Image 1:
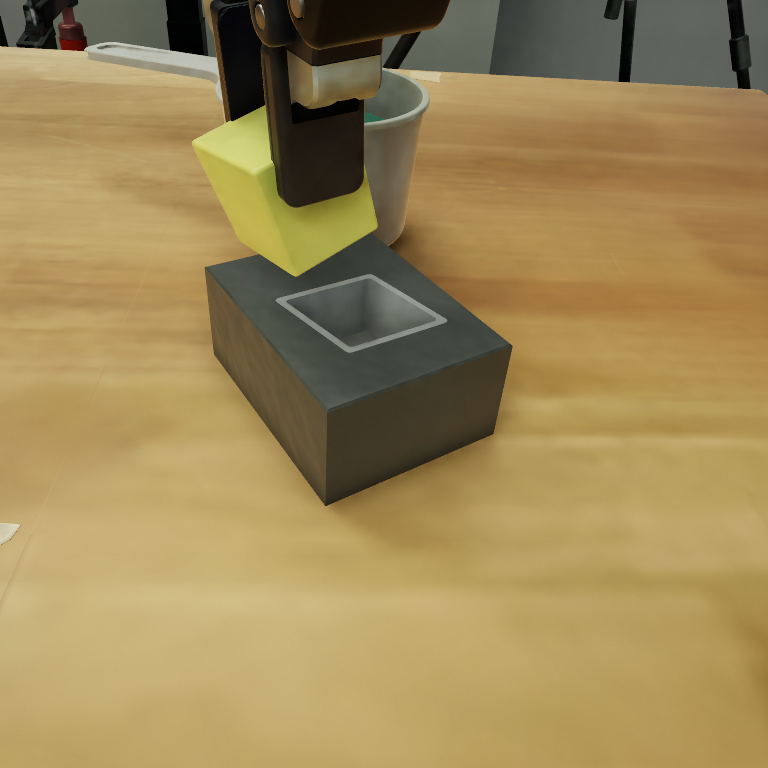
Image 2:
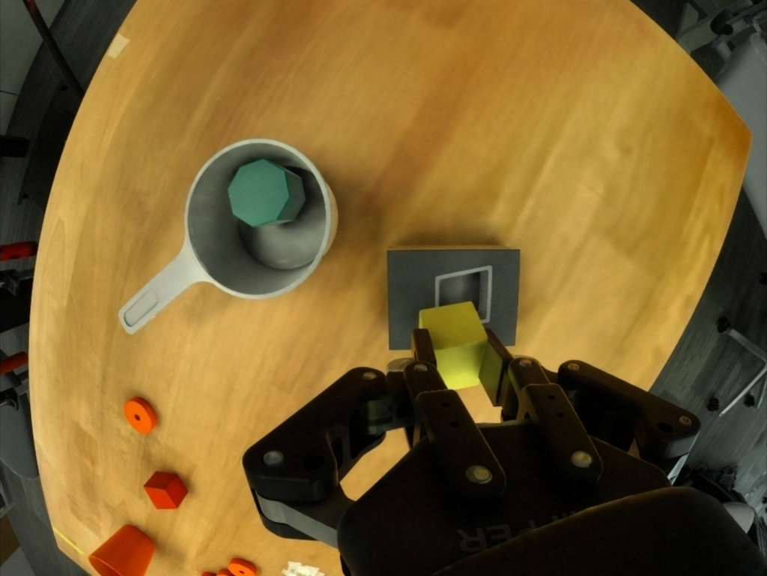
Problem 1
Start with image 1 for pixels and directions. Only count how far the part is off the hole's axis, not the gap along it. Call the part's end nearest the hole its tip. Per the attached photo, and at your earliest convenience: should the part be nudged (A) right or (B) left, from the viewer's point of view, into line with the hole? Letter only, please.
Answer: A
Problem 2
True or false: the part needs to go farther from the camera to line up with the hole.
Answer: False
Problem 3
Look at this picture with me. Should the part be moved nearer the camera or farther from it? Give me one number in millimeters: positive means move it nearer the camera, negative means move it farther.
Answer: +7.2 mm
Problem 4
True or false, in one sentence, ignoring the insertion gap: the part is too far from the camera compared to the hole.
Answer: True, it is too far from the camera.
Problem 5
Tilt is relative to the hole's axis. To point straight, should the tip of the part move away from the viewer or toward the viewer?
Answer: toward
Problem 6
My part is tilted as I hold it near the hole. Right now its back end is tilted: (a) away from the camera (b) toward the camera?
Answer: b
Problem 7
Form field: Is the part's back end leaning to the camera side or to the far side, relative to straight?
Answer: The back end leans 11° to the camera side.
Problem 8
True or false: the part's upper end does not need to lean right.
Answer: false
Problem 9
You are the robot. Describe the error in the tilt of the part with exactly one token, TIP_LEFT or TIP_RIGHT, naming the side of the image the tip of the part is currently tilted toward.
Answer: TIP_RIGHT
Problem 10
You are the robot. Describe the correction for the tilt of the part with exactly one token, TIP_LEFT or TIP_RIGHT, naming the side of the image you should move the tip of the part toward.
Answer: TIP_LEFT
